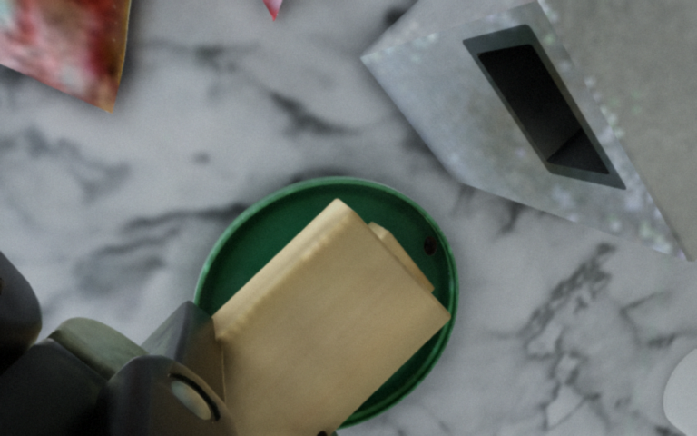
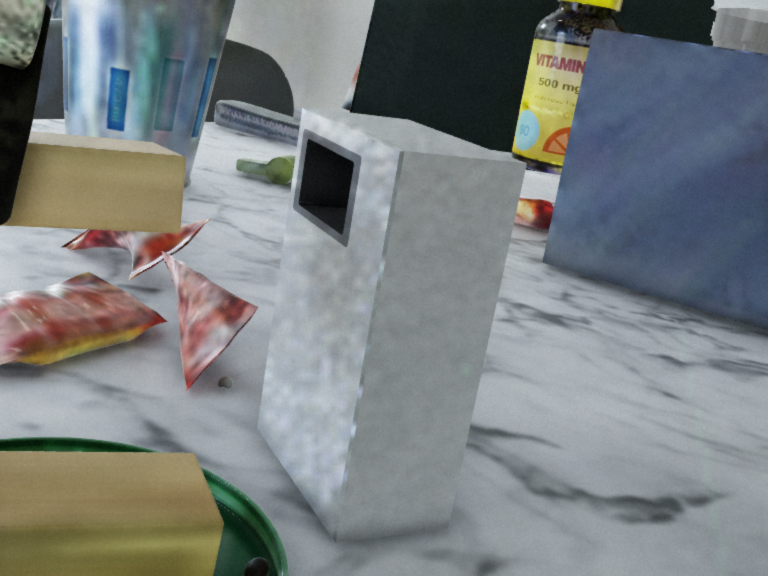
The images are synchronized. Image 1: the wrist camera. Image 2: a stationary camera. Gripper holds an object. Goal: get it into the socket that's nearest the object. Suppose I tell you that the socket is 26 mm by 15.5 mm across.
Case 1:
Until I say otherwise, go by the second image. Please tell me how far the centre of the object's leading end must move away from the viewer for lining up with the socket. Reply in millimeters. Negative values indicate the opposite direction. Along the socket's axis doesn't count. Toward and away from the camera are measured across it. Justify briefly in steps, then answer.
The second image: leading end at (167, 185), socket at (324, 184)
The first image: leading end at (392, 254), socket at (540, 112)
Let g be the gap along the axis, d the offset away from the second image's camera, and s the offset downward in the second image
s ≈ 2.6 mm
In the second image it looks 31.1 mm out along the axis: 0.92 g + 0.4 d = 31.1
In the first image it looks 0.3 mm across the axis (down is positive): -0.97 d - 0.26 s = 0.3
Solving: g = 34.2 mm, d = -1.0 mm
So: 1.0

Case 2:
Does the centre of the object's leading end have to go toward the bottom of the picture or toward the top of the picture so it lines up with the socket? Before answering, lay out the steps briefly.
Leading end at (167, 185), socket at (324, 184)
Gap along the axis ≈ 34.4 mm
Pushed straight in, it lands at (325, 196)
Its miss has a component of 12.0 px toward the bottom of the picture
Scale that way ≈ 4.63 px/mm
Offset = 12.0 / 4.63 = 2.6 mm
So: Up

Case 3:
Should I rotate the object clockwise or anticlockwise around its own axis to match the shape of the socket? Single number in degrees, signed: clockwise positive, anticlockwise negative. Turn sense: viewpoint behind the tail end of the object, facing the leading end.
5

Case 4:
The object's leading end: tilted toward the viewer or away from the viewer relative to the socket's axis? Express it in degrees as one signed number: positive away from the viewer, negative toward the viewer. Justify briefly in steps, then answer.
If it were straight, the object would be seen about 76° from end-on
It's seen about 76° from end-on
Its tail end leans 76 - 76 = 0°
So: 0
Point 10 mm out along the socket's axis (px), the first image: (497, 152)
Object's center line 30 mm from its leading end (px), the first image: (265, 375)
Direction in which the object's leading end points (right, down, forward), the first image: [0.72, -0.69, 0.02]
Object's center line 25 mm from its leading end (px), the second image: (33, 176)
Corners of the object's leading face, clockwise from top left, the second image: (155, 142), (187, 156), (180, 234), (149, 211)
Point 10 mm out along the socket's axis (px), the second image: (281, 181)
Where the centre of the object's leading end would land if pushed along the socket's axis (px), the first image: (536, 118)
